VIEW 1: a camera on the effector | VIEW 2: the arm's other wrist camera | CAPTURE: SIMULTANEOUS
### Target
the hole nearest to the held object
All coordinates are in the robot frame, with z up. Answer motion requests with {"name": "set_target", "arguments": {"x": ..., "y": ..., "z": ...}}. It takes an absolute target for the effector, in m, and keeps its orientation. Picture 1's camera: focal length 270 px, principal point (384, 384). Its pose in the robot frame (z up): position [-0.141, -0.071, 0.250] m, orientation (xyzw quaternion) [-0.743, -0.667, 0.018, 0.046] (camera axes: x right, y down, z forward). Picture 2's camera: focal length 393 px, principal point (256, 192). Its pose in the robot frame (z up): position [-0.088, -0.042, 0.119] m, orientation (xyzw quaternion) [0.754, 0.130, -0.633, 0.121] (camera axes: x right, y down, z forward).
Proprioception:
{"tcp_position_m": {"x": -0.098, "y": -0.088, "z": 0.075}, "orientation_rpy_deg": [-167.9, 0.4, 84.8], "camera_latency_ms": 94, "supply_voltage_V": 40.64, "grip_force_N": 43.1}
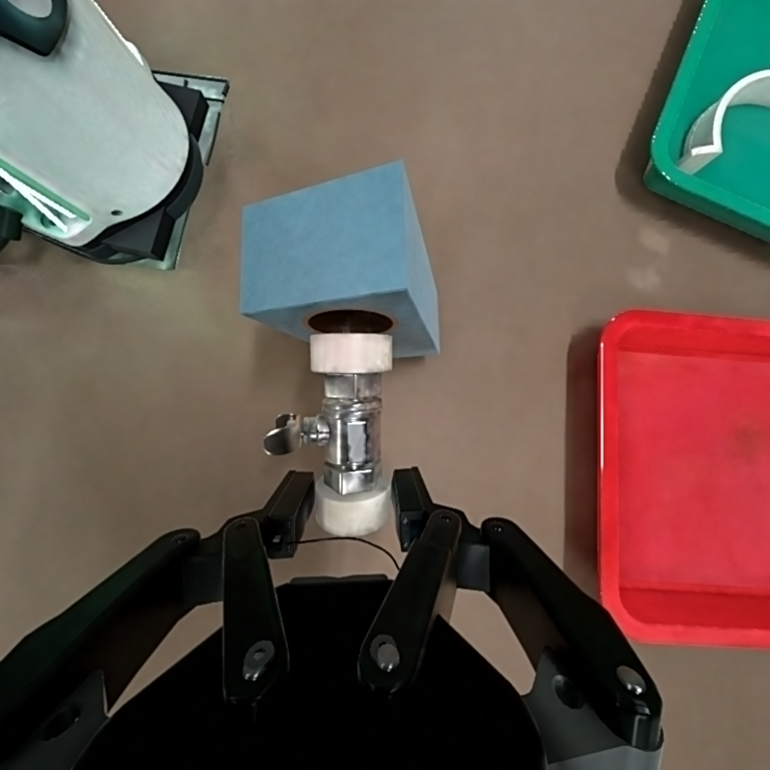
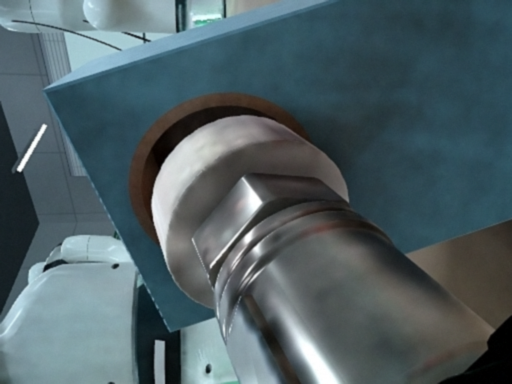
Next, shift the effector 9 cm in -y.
{"name": "set_target", "arguments": {"x": -0.098, "y": -0.178, "z": 0.075}}

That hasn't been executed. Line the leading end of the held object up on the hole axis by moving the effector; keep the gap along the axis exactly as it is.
{"name": "set_target", "arguments": {"x": -0.098, "y": -0.088, "z": 0.077}}
